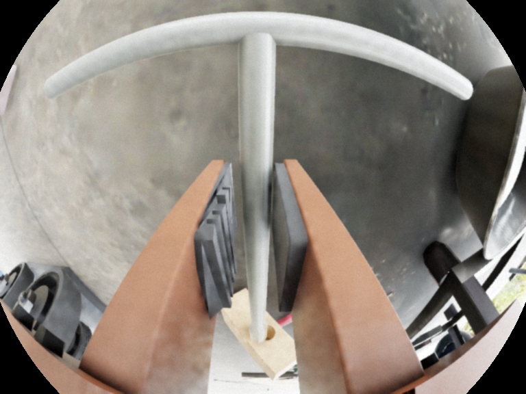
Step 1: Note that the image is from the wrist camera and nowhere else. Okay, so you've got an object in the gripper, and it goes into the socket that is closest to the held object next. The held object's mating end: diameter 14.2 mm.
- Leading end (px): [258, 335]
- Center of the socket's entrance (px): [266, 332]
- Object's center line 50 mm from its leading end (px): [257, 313]
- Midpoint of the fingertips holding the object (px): [254, 197]
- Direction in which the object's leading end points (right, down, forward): [-0.01, 0.86, 0.52]
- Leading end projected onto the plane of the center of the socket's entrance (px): [258, 337]
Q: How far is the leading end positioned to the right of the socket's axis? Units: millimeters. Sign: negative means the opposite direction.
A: -6.8
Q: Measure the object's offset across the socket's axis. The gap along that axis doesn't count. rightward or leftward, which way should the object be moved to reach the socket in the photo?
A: rightward
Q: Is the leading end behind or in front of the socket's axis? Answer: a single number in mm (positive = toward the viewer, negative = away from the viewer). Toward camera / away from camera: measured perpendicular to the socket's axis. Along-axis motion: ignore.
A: 5.0
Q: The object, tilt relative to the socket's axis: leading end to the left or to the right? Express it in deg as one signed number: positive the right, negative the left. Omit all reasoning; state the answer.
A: 0
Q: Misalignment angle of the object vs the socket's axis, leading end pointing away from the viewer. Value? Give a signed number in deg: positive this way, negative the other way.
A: 2
